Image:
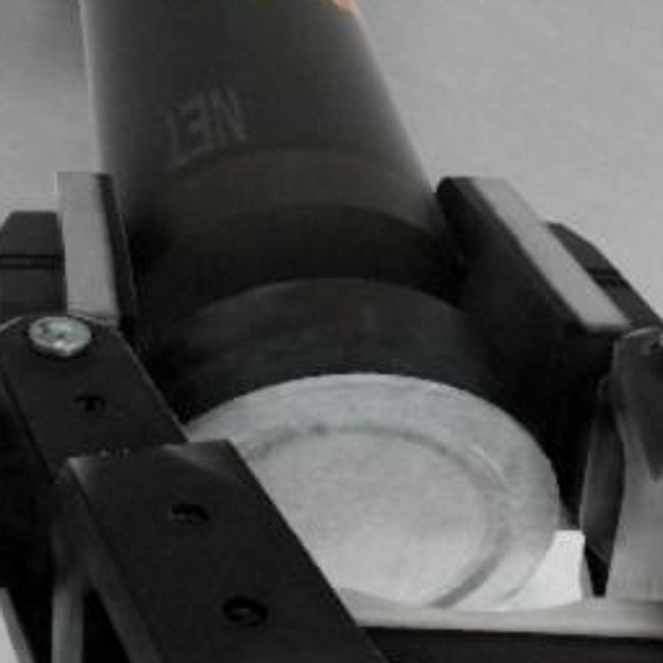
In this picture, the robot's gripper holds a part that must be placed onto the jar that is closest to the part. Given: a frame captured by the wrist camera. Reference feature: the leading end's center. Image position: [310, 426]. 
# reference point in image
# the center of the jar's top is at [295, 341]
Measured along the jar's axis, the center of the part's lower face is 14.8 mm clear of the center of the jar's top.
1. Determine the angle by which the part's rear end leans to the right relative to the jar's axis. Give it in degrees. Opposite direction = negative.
0
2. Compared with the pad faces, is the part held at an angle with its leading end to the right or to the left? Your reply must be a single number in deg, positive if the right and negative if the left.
-1
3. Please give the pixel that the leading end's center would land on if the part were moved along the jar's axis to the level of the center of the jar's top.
[284, 321]
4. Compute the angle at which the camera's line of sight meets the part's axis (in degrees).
50
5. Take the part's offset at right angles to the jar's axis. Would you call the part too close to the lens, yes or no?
Yes
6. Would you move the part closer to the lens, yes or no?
No
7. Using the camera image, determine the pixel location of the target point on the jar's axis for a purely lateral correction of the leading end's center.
[321, 447]
